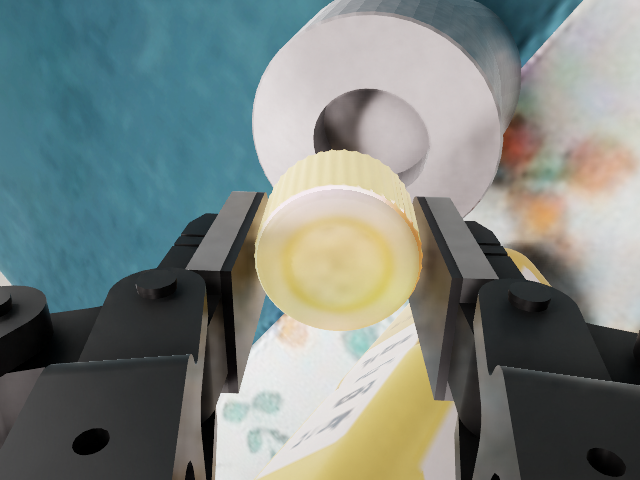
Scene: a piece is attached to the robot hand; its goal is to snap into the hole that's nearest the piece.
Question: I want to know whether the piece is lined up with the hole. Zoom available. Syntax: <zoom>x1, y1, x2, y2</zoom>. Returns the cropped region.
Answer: <zoom>200, 0, 560, 360</zoom>
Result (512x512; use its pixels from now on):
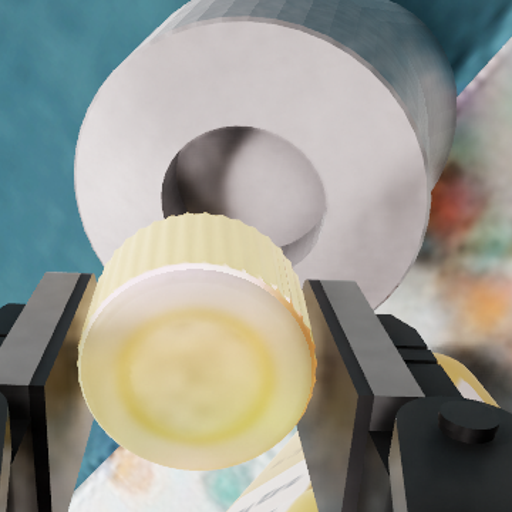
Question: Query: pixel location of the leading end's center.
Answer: (198, 313)
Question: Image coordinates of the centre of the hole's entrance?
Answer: (241, 207)
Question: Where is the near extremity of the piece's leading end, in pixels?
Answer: (233, 216)
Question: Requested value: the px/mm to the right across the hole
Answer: 5.3
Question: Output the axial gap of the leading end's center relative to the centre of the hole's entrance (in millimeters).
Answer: 38.1
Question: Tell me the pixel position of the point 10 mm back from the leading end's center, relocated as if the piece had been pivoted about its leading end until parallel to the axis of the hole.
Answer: (182, 353)
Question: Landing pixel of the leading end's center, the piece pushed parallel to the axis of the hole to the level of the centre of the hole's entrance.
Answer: (244, 199)
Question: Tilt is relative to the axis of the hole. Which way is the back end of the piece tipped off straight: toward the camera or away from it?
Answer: The back end is tipped toward the camera.
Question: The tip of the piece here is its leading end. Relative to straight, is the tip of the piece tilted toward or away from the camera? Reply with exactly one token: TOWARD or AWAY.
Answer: AWAY
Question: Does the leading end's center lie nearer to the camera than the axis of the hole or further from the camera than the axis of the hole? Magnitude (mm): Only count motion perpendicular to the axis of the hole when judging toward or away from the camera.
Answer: 1.7 mm nearer
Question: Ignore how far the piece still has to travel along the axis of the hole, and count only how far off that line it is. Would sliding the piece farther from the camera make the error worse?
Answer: No
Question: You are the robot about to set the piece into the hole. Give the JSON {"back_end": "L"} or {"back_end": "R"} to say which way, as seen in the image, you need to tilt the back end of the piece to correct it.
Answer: {"back_end": "L"}
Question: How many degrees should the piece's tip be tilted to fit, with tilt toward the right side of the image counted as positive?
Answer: 7.7°
